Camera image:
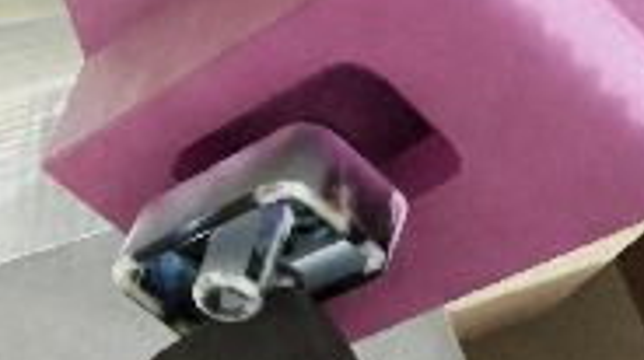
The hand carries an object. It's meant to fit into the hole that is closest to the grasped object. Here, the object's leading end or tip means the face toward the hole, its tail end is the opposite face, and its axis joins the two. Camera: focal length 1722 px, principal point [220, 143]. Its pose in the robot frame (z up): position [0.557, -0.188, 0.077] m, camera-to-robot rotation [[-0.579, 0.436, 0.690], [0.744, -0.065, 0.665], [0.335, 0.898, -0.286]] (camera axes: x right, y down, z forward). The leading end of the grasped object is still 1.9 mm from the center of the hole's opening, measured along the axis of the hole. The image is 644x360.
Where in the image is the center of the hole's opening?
[313, 167]
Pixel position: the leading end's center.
[270, 201]
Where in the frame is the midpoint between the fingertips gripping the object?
[233, 324]
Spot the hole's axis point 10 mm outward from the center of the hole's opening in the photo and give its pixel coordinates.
[281, 278]
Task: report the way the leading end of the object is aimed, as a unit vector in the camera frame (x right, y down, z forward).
[0.22, -0.73, 0.65]
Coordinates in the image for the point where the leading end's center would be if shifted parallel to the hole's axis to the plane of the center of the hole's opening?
[276, 180]
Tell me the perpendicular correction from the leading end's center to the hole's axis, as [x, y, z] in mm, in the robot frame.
[-3.2, 0.6, 0.5]
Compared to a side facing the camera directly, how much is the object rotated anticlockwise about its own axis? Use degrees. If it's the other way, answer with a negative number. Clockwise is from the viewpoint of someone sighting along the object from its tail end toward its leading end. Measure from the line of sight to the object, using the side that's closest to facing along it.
-35
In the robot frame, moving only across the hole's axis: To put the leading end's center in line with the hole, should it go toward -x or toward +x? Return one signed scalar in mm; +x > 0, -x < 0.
-3.2
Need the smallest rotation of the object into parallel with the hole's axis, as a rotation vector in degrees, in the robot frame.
[1, 0, 0]
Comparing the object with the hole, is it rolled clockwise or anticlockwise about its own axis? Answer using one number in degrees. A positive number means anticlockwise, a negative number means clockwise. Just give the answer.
-1
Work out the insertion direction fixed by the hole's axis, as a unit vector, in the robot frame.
[0.00, 0.66, -0.75]
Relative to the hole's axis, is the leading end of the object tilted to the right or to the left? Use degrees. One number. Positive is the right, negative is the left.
-1
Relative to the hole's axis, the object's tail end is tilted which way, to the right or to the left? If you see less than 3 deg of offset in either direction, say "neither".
neither
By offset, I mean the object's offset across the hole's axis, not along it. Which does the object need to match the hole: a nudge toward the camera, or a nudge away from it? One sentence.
It needs a nudge toward the camera.
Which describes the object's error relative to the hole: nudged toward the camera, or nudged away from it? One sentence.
It's nudged away from the camera.
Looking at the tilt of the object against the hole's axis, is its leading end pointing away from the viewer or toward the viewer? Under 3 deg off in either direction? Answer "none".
none
